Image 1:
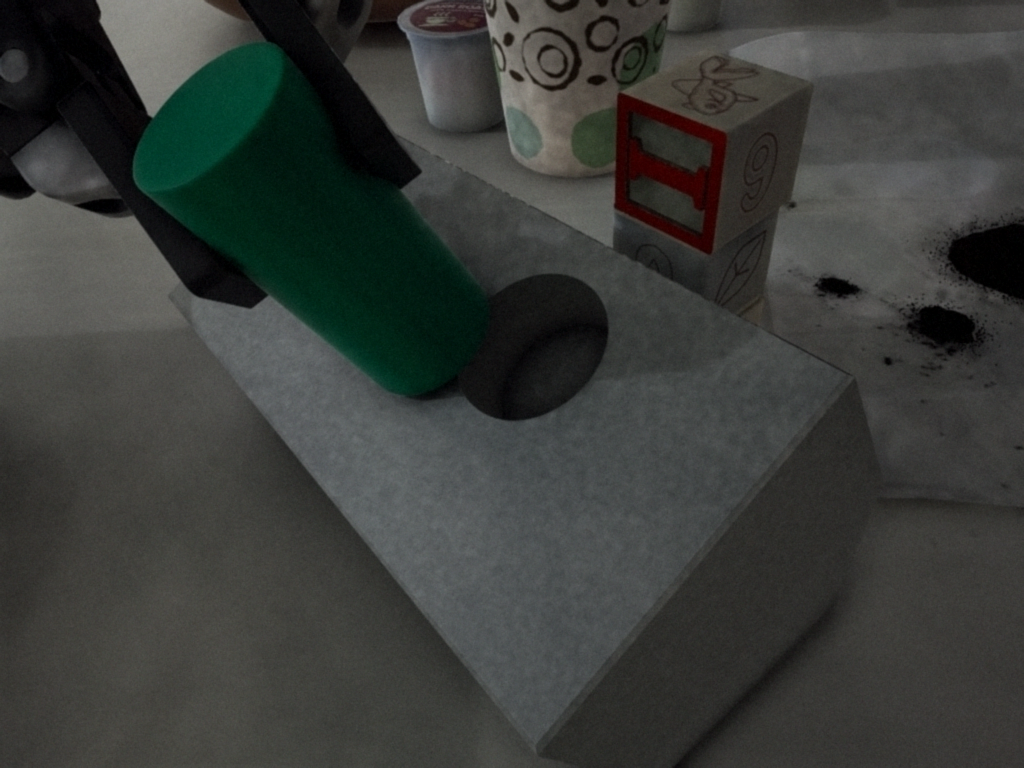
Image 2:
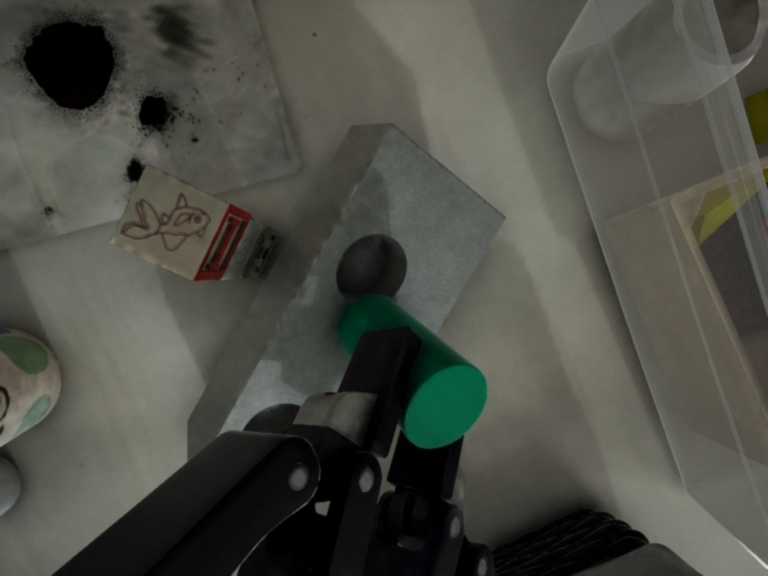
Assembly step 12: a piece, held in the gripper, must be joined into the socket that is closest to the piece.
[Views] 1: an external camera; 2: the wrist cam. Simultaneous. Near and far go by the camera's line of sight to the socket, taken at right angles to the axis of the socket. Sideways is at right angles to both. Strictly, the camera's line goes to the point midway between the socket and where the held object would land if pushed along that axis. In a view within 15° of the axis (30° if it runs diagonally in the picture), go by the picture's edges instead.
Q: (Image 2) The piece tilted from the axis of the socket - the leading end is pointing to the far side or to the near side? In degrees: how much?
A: far side, 1°

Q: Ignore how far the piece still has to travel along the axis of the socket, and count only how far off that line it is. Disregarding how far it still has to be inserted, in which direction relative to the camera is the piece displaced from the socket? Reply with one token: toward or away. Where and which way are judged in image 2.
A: away

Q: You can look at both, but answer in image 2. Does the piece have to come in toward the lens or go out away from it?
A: in

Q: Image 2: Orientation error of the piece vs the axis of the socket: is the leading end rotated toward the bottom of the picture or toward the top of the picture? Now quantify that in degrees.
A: up, 1°
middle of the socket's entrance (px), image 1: (529, 344)
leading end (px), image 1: (428, 333)
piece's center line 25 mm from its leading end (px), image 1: (351, 258)
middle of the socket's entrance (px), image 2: (372, 272)
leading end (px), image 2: (369, 325)
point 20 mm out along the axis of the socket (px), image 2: (394, 287)
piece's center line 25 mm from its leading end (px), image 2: (394, 353)
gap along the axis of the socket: 1.9 mm
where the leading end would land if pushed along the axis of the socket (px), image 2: (367, 323)
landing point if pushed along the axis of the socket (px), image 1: (433, 337)

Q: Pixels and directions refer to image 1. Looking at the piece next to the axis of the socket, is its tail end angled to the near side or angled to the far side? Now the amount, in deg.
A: far side, 1°

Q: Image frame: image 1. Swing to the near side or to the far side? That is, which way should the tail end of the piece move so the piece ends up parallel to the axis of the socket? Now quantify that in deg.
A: near side, 1°
